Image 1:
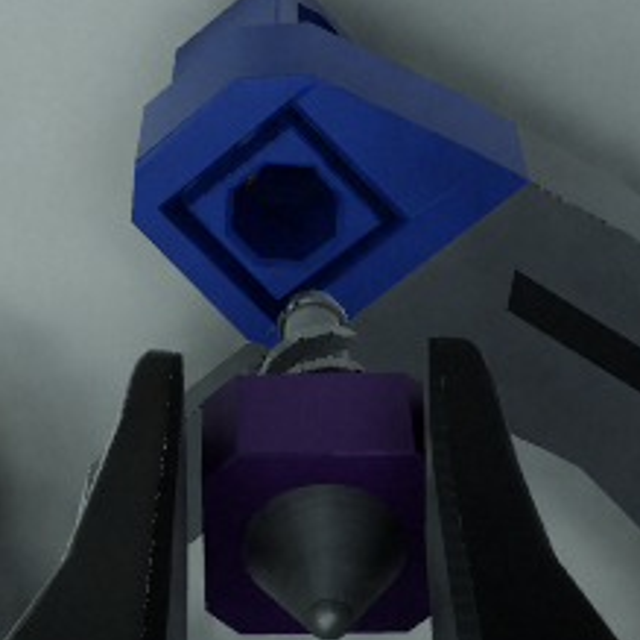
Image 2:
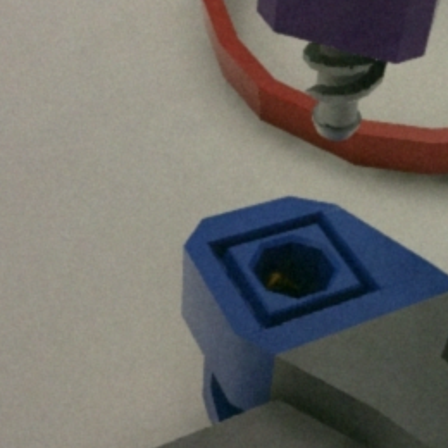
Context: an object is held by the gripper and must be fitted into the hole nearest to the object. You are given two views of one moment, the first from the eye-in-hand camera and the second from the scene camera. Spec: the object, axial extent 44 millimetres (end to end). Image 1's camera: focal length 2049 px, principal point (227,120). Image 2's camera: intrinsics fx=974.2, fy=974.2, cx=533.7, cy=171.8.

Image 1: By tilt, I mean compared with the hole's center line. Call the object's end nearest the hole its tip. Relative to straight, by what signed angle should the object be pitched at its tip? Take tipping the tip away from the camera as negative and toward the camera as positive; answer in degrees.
-7.3°

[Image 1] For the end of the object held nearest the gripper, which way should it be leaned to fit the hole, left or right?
left

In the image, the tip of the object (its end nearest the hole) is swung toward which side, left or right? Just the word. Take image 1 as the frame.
left

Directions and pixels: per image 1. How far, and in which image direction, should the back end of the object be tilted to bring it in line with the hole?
1.6° to the left

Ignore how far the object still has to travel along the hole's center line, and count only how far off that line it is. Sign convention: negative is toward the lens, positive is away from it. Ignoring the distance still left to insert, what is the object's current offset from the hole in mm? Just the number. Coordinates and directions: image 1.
-2.7

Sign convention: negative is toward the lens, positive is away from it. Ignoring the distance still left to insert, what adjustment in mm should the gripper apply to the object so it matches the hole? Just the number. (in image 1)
2.7

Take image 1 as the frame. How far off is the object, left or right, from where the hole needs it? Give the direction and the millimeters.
2.7 mm right
